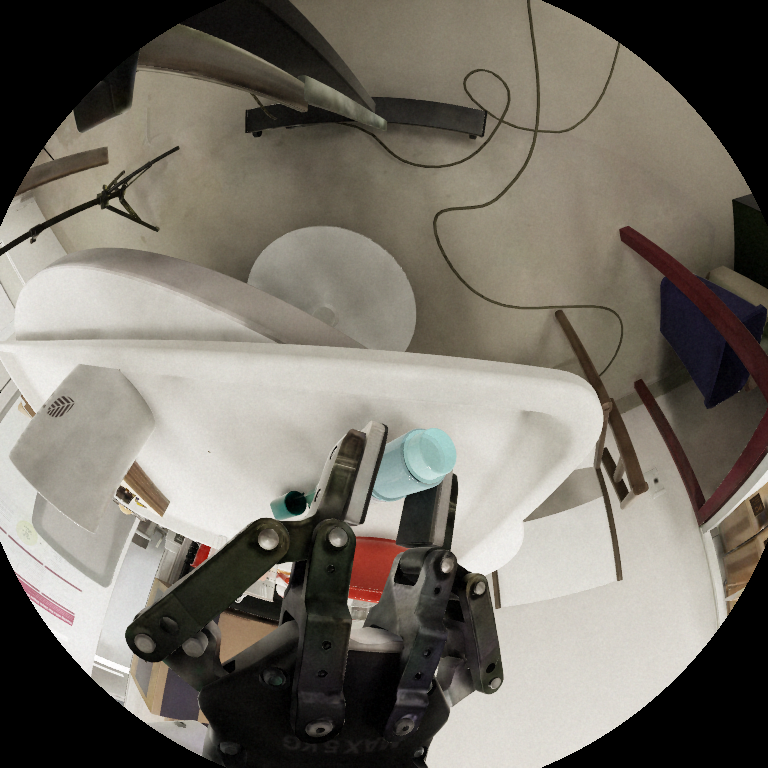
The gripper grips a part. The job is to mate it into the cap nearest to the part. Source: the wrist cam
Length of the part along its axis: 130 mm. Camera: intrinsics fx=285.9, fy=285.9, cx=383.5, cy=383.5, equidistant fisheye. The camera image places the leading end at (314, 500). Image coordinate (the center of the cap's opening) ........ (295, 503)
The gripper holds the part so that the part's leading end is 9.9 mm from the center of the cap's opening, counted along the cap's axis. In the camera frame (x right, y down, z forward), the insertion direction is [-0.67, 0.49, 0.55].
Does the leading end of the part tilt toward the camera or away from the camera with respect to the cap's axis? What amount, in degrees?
Away, 14°
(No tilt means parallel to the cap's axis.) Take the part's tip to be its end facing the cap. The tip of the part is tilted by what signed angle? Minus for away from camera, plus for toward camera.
-14°
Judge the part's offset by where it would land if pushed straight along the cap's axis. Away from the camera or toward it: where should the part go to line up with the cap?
Toward it
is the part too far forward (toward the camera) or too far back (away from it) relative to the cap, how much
too far back, 9 mm
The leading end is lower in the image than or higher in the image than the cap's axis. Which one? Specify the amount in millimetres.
Lower, 3 mm
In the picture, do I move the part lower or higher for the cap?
Move it higher in the picture.
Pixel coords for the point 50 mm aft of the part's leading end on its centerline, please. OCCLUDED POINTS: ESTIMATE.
(341, 490)
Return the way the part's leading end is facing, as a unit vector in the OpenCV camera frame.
[-0.50, 0.46, 0.73]
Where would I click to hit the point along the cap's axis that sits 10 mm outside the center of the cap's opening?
(302, 500)
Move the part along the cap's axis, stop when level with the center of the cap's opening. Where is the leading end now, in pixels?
(308, 503)
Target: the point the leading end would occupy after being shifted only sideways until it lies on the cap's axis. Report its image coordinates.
(302, 500)
